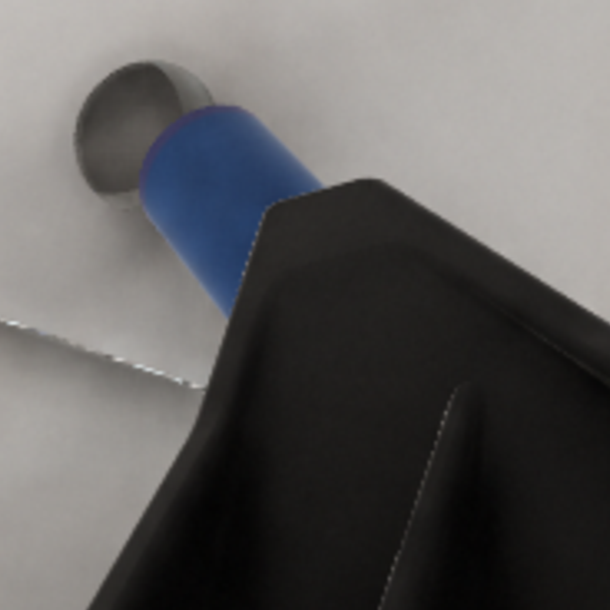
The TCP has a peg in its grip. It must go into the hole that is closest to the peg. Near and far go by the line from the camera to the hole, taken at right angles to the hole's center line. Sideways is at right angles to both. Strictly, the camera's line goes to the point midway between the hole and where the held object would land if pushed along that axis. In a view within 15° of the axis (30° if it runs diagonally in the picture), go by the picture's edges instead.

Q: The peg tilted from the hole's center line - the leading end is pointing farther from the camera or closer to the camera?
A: closer
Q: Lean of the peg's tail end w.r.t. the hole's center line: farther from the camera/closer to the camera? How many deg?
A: farther, 13°
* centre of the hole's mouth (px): (149, 136)
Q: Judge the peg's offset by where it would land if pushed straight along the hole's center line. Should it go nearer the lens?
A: Yes
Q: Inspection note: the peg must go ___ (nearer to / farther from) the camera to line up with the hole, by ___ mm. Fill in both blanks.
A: Nearer to, 5.1 mm
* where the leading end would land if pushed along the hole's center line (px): (185, 161)
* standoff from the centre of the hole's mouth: 7.0 mm
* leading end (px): (205, 169)
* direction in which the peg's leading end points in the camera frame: [-0.50, -0.32, 0.81]
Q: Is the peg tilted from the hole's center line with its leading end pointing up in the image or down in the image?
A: up
